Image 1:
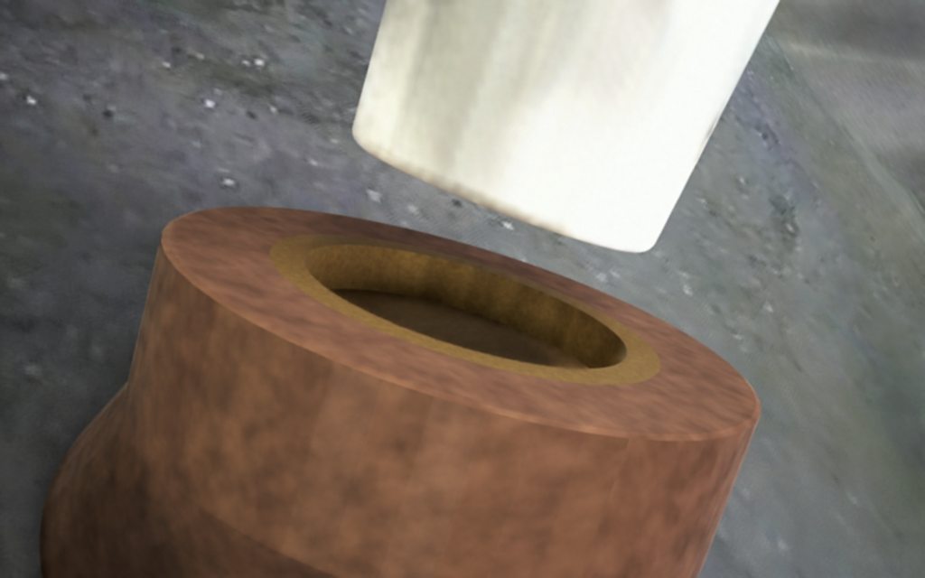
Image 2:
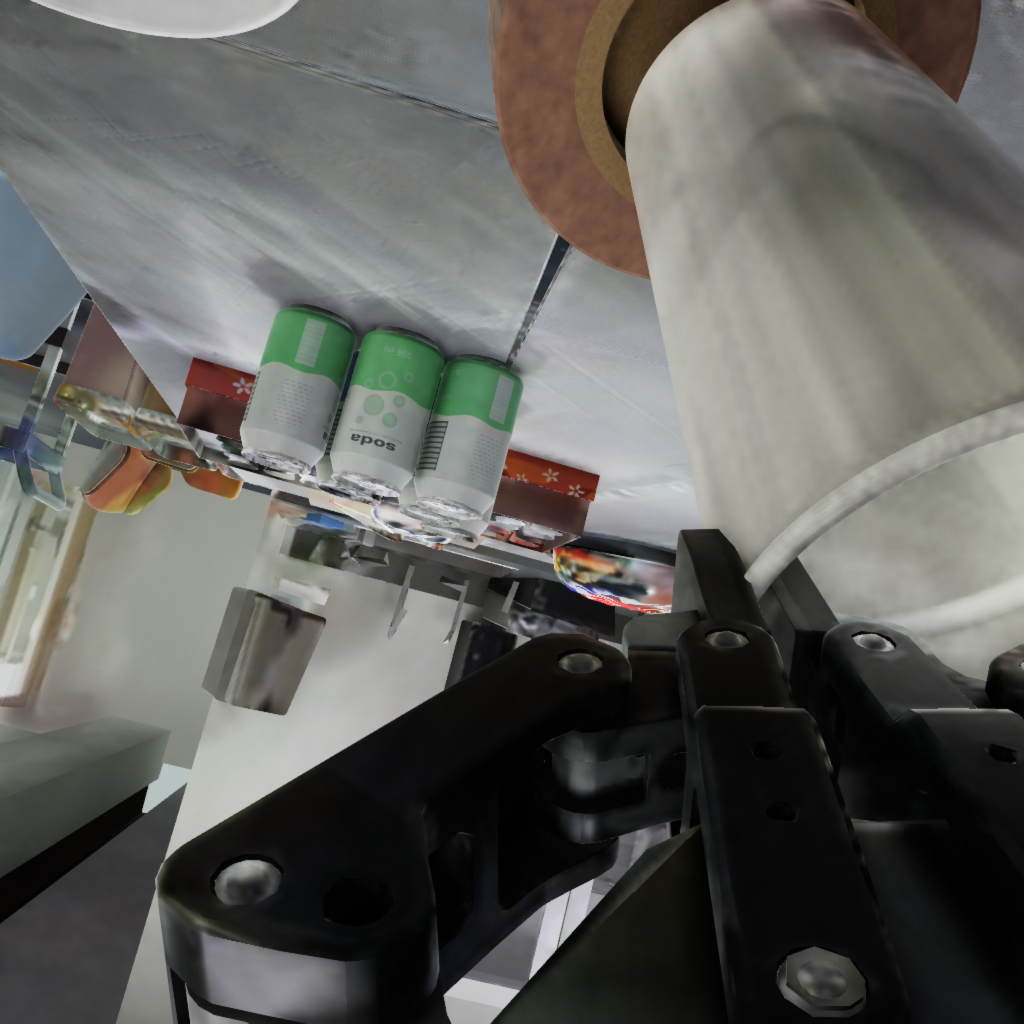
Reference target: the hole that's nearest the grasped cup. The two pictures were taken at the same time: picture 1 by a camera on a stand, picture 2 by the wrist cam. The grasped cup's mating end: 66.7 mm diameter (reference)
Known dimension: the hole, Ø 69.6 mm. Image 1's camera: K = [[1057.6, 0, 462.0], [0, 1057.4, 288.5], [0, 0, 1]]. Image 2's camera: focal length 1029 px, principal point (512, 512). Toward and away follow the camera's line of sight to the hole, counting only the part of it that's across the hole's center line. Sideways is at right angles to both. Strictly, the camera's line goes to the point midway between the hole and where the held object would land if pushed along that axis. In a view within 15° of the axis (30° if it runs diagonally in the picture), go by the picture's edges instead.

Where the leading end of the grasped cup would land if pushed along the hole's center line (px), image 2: (734, 80)
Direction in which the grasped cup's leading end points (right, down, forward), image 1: [-0.35, 0.92, 0.19]
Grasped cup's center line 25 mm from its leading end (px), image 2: (783, 176)
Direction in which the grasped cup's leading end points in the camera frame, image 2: [-0.12, -0.76, 0.64]
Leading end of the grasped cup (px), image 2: (754, 120)
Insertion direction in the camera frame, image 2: [-0.06, -0.72, 0.69]
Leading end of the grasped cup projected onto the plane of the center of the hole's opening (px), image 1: (467, 300)
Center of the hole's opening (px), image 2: (734, 79)

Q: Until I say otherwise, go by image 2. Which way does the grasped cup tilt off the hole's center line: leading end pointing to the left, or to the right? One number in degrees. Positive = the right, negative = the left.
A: -0.6

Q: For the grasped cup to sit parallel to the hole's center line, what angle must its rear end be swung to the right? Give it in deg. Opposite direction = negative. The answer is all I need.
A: -0.6

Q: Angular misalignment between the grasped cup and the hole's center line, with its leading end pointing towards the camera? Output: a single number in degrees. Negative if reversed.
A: 4.7

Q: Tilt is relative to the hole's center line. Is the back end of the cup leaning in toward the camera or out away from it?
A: away
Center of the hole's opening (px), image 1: (467, 300)
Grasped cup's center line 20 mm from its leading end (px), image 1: (535, 102)

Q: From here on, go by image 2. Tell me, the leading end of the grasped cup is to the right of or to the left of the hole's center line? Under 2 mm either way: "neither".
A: neither
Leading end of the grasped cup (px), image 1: (499, 195)
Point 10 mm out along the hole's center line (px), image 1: (481, 255)

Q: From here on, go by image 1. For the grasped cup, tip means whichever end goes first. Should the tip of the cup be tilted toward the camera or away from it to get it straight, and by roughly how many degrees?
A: Away from the camera, 2.0°

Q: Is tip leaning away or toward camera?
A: toward
